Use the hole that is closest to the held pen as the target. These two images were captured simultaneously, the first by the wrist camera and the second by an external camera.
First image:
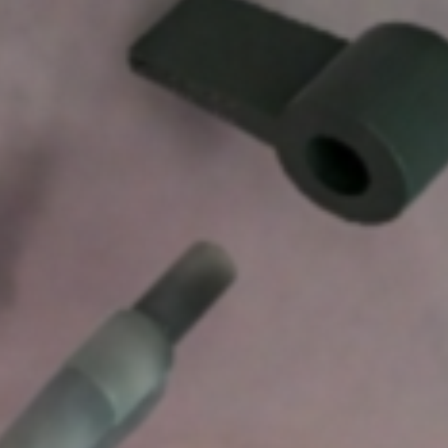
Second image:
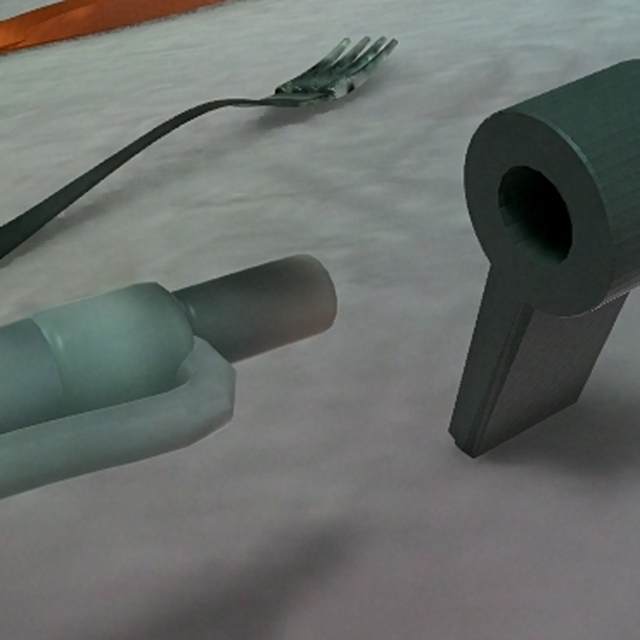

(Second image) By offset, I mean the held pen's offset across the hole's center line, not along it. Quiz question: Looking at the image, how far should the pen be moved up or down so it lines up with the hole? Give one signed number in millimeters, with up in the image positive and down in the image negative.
-2.8 mm
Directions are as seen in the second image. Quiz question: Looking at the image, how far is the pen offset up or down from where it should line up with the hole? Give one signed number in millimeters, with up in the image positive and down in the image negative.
+2.8 mm
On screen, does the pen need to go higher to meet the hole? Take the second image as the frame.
No
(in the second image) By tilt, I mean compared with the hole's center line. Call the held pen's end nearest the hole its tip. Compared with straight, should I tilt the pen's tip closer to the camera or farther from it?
Closer to the camera.
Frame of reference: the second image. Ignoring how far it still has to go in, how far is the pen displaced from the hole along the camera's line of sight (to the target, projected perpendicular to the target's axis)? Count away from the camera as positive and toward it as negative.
+4.5 mm
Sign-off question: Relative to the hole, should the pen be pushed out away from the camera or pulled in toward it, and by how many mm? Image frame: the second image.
In toward the camera, 4.5 mm
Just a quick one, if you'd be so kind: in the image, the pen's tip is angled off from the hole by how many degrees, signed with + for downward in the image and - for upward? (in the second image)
+4°
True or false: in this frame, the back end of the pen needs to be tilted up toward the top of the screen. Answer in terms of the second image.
False
